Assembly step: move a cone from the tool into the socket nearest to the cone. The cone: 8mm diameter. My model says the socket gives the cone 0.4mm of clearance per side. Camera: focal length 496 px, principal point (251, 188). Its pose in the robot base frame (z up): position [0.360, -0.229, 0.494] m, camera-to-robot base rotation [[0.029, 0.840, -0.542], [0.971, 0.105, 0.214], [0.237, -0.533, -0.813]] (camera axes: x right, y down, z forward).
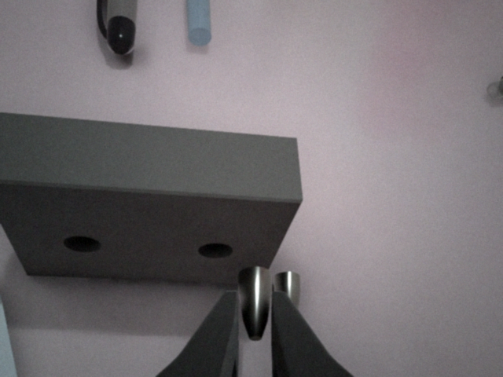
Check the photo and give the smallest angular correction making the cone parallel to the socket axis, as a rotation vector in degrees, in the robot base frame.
[0, 4, 2]

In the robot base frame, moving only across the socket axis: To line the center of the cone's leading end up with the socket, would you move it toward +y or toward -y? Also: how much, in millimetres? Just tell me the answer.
9 mm -y

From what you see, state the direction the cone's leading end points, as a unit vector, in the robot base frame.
[-1.00, 0.04, -0.08]

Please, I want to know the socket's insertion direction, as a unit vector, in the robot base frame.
[-1.00, 0.00, 0.00]

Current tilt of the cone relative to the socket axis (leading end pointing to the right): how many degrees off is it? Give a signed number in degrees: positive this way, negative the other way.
1

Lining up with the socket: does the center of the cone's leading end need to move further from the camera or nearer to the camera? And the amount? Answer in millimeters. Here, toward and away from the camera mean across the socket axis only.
2 mm further

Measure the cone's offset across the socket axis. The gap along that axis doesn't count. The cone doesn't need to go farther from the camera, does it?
Yes, it does.

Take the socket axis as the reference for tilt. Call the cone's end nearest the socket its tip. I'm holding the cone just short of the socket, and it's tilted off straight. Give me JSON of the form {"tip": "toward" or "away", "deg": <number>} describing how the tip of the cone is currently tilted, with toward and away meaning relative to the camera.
{"tip": "away", "deg": 5}

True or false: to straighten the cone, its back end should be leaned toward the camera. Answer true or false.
false

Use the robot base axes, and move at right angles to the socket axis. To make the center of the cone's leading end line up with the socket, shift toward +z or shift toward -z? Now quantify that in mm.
4 mm -z
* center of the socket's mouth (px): (215, 250)
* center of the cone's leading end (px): (254, 273)
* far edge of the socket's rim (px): (216, 258)
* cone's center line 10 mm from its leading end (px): (255, 312)
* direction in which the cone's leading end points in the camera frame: [-0.01, -0.79, 0.61]
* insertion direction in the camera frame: [-0.03, -0.84, 0.54]
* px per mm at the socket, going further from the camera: 1.7
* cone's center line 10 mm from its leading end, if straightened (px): (256, 314)
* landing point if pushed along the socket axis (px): (254, 245)
